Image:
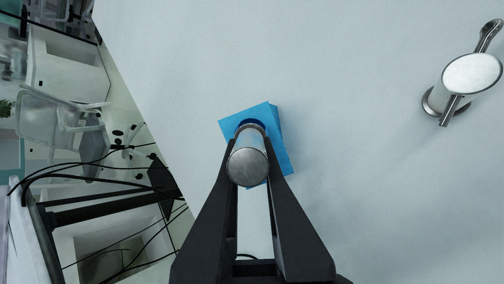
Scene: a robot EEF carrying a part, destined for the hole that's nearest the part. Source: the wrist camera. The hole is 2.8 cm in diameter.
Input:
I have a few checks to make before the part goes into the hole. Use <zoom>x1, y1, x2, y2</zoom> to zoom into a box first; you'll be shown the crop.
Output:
<zoom>220, 90, 320, 190</zoom>
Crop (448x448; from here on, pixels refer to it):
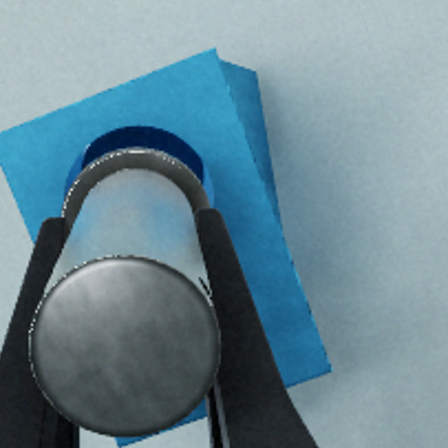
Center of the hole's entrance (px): (138, 201)
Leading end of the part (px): (136, 222)
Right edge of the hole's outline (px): (214, 201)
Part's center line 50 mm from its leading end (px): (128, 307)
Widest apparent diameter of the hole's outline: 150 px
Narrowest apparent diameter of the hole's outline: 148 px
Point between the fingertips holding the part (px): (132, 226)
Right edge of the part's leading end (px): (211, 222)
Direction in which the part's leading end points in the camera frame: [0.01, -0.21, 0.98]
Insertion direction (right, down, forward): [0.02, -0.19, 0.98]
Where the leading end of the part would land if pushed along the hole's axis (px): (138, 211)

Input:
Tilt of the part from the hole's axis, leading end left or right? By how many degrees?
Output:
Left, 0.3°

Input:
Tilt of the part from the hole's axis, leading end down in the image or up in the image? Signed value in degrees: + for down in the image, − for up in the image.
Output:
-1.4

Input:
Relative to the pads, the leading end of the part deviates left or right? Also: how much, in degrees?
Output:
Right, 0.2°
